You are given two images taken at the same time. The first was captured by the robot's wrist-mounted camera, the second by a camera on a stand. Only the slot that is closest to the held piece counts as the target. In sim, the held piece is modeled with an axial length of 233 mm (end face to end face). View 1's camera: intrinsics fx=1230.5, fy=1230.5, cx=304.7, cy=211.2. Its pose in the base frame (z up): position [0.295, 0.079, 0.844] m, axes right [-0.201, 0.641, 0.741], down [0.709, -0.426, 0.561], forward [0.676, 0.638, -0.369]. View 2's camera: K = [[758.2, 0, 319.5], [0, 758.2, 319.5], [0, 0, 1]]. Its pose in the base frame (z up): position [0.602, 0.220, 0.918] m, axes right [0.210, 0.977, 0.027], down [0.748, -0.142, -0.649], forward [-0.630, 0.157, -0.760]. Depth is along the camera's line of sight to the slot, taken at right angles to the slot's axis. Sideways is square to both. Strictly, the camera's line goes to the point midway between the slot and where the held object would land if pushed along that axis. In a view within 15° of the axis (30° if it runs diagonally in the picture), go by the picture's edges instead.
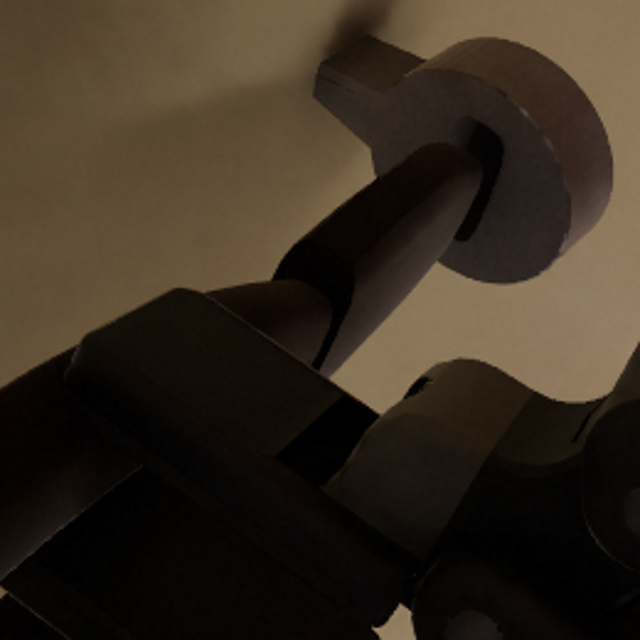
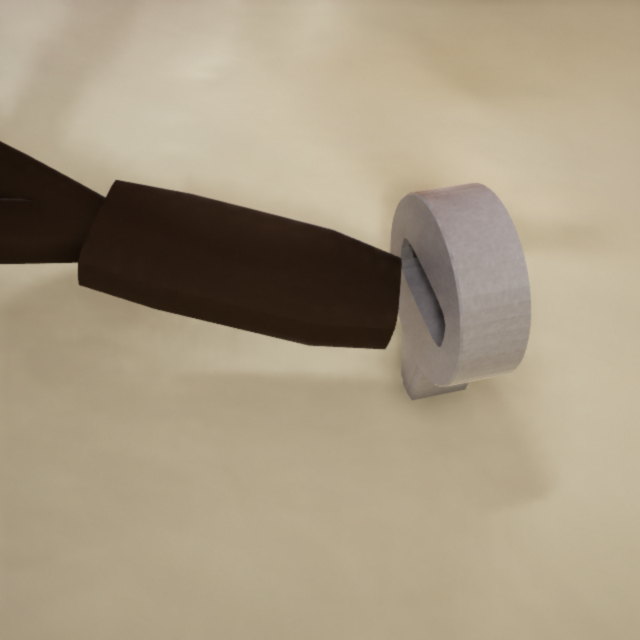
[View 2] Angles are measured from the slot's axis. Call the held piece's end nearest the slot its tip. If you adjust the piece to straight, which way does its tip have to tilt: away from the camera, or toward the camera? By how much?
Away from the camera, 4 degrees

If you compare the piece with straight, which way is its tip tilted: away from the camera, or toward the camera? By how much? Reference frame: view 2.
Toward the camera, 4 degrees

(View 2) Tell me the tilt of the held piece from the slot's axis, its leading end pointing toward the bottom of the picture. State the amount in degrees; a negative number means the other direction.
+22

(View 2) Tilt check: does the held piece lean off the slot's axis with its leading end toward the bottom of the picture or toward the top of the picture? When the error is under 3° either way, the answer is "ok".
Down
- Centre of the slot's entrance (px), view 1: (463, 181)
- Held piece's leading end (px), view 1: (437, 202)
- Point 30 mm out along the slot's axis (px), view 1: (382, 244)
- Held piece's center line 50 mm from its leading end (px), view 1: (355, 279)
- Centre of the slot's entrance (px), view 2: (421, 290)
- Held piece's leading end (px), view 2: (394, 302)
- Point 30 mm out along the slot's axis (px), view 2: (316, 309)
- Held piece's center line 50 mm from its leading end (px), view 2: (214, 262)
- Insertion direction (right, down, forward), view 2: [0.97, -0.17, 0.18]
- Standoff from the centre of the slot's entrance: 0.0084 m
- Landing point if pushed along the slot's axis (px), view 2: (423, 297)
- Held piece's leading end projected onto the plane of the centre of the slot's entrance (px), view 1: (459, 185)

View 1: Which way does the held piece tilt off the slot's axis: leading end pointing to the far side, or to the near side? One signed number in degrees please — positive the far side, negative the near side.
+23

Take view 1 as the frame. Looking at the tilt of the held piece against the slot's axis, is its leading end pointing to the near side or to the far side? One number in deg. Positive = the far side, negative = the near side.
+23
